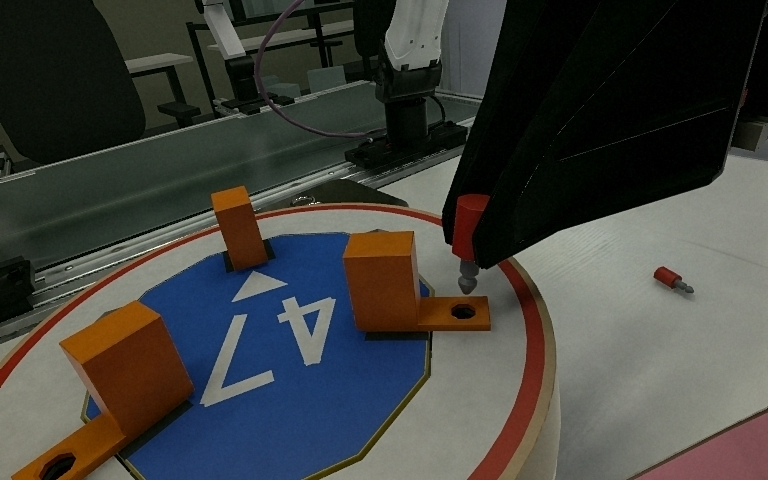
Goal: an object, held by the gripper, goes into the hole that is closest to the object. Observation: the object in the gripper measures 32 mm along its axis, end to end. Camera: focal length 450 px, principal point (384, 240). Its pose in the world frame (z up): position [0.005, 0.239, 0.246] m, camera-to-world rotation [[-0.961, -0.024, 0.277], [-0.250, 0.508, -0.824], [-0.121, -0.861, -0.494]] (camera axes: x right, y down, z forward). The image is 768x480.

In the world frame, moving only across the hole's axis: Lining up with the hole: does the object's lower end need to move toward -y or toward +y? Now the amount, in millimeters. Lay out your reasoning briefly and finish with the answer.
Move to the right ≈ -1.1 mm, along [-0.99, -0.13, 0.00]
Move further from the camera ≈ -2.6 mm, along [0.13, -0.99, 0.00]
y: -1.1 × -0.13 + -2.6 × -0.99 = 2.7 mm
Answer: +y, 2.7 mm
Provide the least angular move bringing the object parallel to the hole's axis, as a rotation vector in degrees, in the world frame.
[-4, 8, 0]
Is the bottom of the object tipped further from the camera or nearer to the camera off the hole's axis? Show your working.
If it were straight, the object would be seen about 53° from end-on
It's seen about 56° from end-on
Its upper end leans 56 - 53 = 3° further from the camera, so its bottom points nearer to the camera
Answer: nearer
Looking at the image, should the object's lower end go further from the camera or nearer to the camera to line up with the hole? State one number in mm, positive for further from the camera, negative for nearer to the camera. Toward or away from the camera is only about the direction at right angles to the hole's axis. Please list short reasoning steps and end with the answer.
Bottom at (466, 293), hole at (463, 309)
Gap along the axis ≈ 4.5 mm
Pushed straight in, it lands at (466, 304)
Its miss has a component of 5.1 px further from the camera
Scale that way ≈ 1.98 px/mm
Offset = 5.1 / 1.98 = 2.6 mm
Answer: -2.6
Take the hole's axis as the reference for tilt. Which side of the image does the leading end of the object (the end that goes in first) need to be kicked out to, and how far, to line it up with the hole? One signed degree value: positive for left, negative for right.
-8°
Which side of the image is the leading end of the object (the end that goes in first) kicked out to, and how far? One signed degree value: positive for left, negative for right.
8°
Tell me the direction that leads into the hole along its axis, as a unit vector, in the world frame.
[0.00, 0.00, -1.00]
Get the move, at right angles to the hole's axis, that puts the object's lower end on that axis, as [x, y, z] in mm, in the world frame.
[0.7, 2.7, 0.0]
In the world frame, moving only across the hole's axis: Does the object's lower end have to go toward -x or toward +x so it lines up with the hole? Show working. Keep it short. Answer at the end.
Move to the right ≈ -1.1 mm, along [-0.99, -0.13, 0.00]
Move further from the camera ≈ -2.6 mm, along [0.13, -0.99, 0.00]
x: -1.1 × -0.99 + -2.6 × 0.13 = 0.8 mm
Answer: +x
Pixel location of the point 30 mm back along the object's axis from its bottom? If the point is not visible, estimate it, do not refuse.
(478, 206)
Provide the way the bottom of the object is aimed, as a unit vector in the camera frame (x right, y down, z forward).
[-0.03, 0.88, 0.47]
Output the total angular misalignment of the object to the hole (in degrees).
9 degrees
